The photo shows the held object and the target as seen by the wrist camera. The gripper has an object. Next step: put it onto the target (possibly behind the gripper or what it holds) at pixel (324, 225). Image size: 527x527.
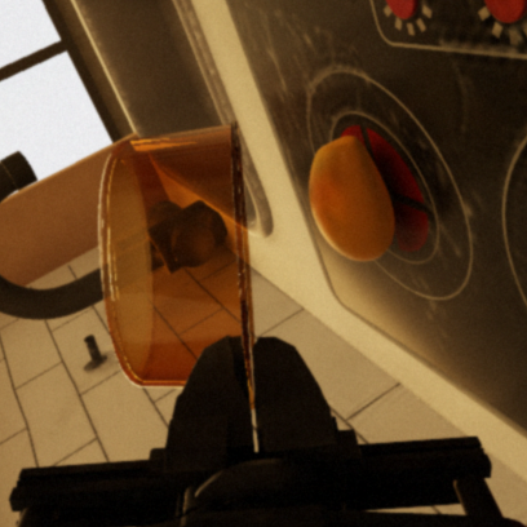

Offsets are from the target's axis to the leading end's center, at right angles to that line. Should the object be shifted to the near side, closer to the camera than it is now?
No
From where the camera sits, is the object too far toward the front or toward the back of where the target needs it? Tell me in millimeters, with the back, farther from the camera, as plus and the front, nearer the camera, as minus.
-13 mm
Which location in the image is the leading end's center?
(247, 256)
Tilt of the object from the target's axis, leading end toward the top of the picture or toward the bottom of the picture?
down
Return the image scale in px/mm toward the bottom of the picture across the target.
2.9
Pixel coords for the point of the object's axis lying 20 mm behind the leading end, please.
(184, 260)
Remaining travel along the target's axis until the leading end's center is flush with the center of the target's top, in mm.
33 mm
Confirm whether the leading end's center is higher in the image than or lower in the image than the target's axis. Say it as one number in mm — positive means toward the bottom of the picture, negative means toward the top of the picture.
-4
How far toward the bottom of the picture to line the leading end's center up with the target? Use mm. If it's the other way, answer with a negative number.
4
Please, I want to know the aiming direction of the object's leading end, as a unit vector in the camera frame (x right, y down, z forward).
[1.00, -0.07, 0.00]
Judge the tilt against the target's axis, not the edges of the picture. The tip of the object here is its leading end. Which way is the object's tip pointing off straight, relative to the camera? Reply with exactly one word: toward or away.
toward
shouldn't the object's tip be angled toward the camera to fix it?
no
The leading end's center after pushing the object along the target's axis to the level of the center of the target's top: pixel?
(330, 208)
